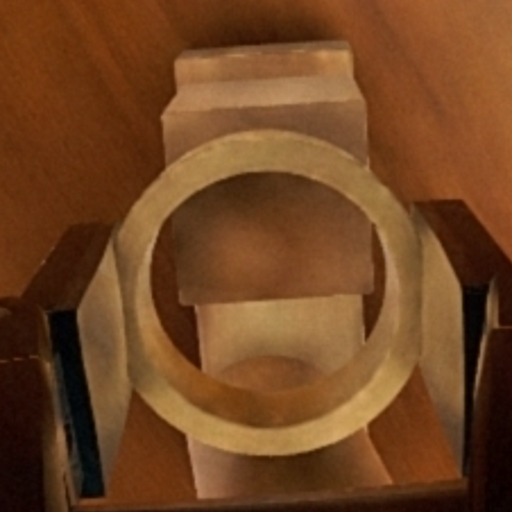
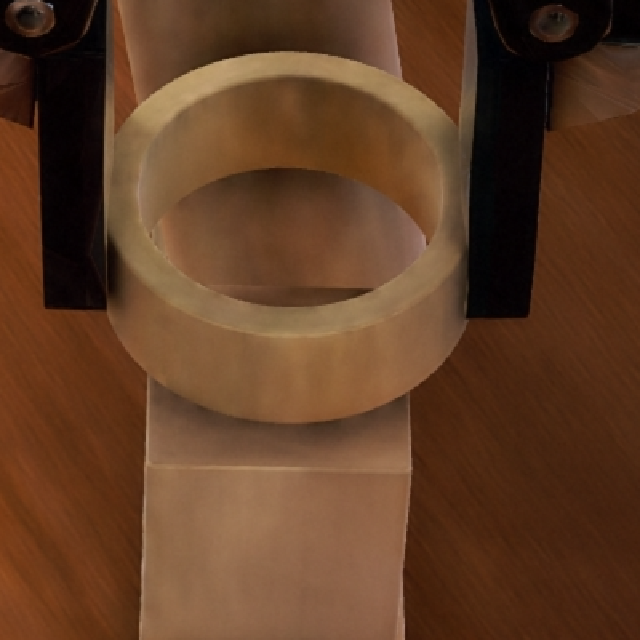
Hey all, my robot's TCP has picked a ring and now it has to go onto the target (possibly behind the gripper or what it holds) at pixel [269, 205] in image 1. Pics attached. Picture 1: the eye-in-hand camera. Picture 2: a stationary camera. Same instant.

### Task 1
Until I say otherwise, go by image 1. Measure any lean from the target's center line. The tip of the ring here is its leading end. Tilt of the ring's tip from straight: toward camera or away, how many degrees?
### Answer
Away, 7°
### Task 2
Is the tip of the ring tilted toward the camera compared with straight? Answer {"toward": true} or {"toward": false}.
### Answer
{"toward": false}
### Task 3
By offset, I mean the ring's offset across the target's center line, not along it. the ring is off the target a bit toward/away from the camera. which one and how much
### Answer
away, 8.8 mm
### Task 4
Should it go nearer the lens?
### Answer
Yes
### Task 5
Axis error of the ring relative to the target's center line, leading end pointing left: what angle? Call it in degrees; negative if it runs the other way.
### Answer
0
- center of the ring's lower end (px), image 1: (268, 277)
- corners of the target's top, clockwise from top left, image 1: (158, 112), (366, 97), (375, 294), (179, 308)
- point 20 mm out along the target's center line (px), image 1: (268, 247)
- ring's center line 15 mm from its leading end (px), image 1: (268, 302)
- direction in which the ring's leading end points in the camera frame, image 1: [-0.07, -0.18, 0.98]
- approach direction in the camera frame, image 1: [-0.06, -0.30, 0.95]
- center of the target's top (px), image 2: (278, 373)
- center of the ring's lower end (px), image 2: (287, 282)
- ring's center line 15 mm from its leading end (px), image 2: (290, 190)
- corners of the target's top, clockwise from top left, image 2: (148, 280), (406, 285), (414, 469), (145, 464)
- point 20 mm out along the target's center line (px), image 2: (285, 235)
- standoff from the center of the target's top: 5.3 mm
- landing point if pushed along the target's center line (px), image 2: (285, 317)
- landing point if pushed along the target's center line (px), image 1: (268, 265)
